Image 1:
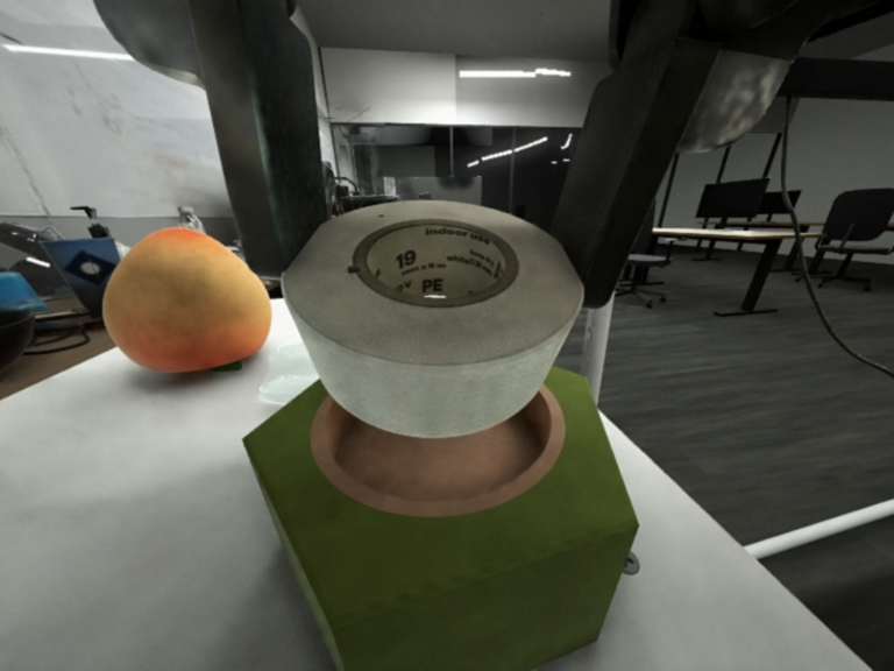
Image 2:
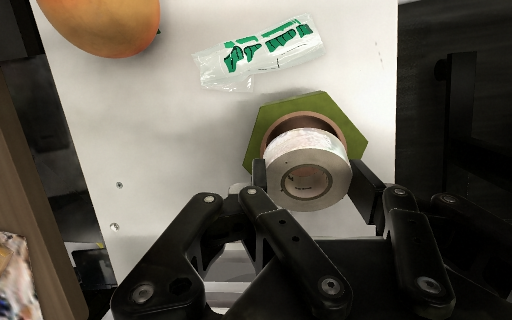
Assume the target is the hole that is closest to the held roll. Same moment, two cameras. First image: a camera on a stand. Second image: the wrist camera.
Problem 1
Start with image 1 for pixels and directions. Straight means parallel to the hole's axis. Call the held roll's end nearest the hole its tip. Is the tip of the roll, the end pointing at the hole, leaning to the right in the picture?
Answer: No

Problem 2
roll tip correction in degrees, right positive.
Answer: 3

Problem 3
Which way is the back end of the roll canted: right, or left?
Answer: It's canted right.

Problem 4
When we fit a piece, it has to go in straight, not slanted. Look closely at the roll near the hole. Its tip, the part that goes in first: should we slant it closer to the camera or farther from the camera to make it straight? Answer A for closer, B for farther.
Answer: A
